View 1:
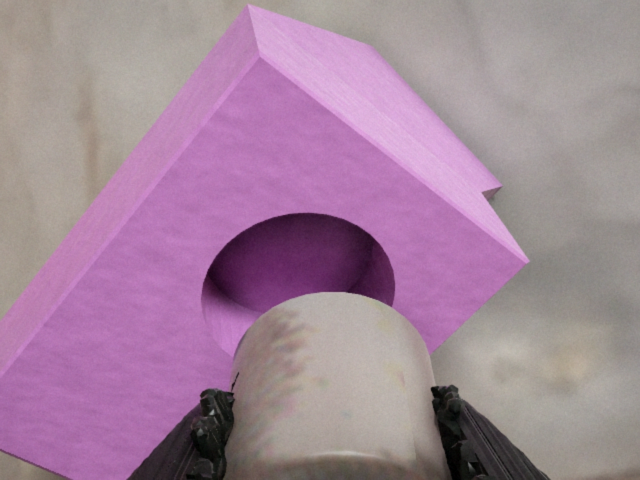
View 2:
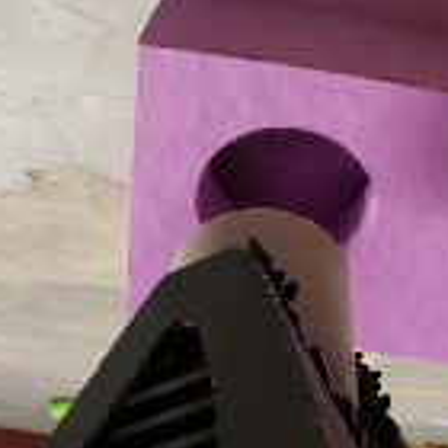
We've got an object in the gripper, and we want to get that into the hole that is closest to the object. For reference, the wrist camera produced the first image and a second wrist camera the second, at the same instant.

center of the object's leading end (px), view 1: (331, 370)
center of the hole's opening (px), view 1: (299, 298)
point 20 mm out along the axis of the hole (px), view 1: (316, 378)
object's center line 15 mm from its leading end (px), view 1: (333, 449)
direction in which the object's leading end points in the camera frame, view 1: [-0.01, -0.50, 0.87]
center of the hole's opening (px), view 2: (285, 207)
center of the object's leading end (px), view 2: (260, 274)
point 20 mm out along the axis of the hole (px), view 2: (277, 275)
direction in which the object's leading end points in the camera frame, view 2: [0.04, -0.71, 0.70]
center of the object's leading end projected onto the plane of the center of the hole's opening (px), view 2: (270, 203)
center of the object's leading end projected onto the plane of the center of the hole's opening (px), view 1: (311, 288)
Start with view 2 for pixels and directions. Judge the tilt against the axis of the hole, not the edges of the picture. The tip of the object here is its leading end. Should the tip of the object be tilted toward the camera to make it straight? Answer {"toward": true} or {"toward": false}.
{"toward": false}
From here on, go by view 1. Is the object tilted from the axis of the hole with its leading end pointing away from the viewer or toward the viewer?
away
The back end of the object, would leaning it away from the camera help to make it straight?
Yes
